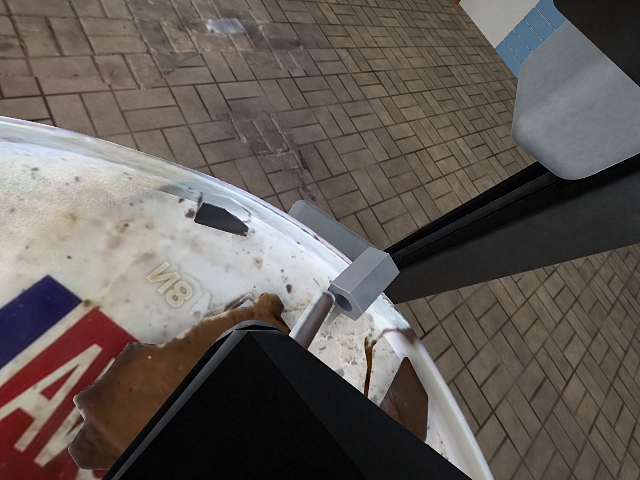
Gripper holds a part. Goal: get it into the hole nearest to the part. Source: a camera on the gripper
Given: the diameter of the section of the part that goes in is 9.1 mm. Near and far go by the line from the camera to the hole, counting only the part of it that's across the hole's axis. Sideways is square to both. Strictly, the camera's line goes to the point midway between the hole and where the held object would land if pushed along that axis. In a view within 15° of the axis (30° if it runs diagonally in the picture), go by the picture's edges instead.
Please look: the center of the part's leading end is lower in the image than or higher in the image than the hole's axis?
higher
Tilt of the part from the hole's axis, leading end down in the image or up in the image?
up
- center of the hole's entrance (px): (343, 302)
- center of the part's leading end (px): (327, 294)
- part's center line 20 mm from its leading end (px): (303, 333)
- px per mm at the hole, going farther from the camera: 1.0
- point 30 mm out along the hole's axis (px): (292, 354)
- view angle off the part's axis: 67°
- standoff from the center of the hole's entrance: 1.5 mm
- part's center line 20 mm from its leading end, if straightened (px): (295, 325)
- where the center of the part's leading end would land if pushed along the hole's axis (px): (329, 292)
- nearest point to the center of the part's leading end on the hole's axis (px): (340, 304)
